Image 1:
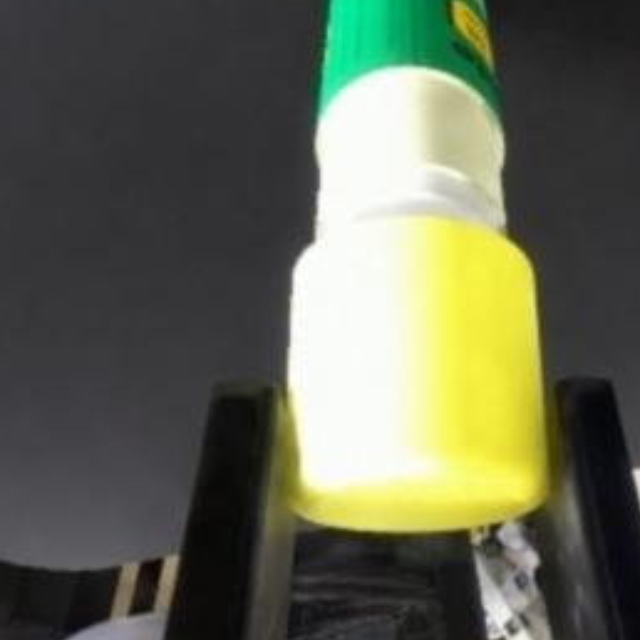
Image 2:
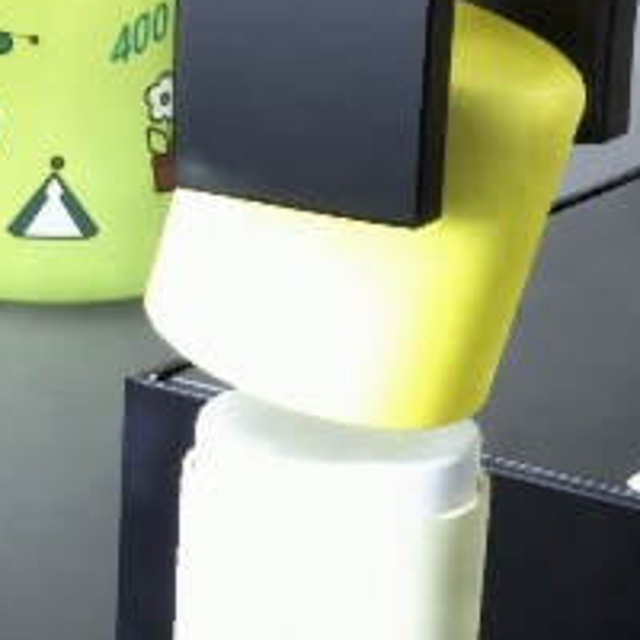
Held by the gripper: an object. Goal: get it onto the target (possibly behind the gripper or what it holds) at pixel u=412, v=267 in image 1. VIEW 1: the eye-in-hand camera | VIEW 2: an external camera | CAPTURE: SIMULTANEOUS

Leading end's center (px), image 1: (415, 287)
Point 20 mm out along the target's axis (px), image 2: (354, 195)
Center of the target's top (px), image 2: (339, 419)
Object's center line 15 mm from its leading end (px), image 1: (416, 394)
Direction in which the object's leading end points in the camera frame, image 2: [-0.25, 0.87, 0.41]
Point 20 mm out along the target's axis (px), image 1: (414, 383)
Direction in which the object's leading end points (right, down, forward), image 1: [-0.04, -0.93, 0.36]
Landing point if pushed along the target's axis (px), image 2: (312, 413)
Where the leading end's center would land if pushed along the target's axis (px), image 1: (414, 253)
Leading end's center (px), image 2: (316, 343)
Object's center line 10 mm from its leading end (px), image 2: (348, 239)
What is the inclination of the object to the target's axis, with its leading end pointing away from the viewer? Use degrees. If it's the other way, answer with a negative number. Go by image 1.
-14
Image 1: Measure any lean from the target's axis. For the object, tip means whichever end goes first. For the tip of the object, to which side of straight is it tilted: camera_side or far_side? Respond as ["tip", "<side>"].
["tip", "camera_side"]
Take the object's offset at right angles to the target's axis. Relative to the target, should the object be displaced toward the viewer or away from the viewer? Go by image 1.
Away from the viewer
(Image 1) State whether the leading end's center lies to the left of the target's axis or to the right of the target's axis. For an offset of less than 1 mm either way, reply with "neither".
neither
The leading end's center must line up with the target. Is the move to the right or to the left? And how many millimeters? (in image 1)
0.3 mm left
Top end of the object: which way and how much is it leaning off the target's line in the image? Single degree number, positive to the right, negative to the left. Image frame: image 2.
13°
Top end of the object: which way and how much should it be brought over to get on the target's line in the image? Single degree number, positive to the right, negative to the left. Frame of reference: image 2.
-13°
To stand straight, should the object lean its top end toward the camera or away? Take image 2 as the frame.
away
